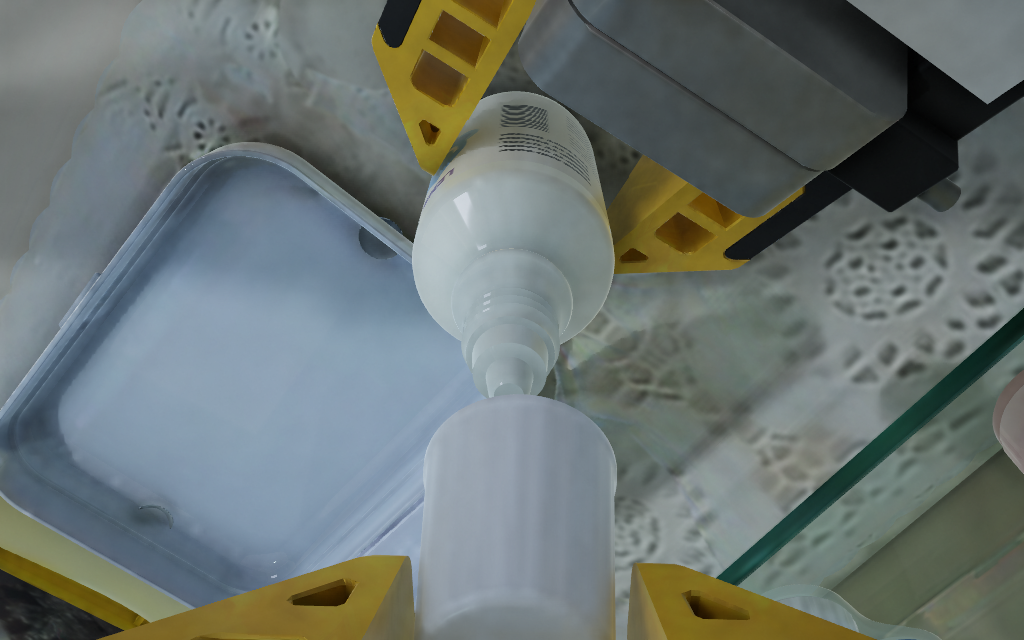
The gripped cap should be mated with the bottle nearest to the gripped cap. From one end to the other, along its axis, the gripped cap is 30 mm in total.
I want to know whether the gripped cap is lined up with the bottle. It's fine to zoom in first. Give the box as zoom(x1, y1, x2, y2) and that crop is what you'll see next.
zoom(310, 180, 770, 640)
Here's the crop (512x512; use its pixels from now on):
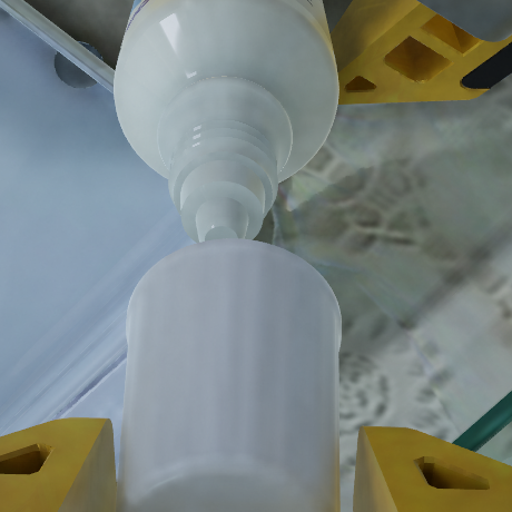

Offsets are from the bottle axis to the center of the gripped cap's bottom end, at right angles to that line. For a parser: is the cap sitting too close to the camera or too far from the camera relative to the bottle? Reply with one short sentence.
It is too close to the camera.

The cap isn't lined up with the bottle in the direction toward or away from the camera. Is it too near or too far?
Too near

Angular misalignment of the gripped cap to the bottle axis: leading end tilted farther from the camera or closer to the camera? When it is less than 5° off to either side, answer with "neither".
neither

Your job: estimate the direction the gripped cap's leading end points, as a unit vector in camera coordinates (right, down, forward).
[0.03, -0.49, 0.87]

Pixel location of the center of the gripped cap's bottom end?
(233, 323)

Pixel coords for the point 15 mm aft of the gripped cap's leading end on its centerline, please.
(230, 419)

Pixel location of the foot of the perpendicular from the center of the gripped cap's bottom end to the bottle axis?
(213, 381)

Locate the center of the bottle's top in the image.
(221, 240)

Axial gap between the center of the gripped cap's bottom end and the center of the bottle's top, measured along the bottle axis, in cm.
3.06 cm
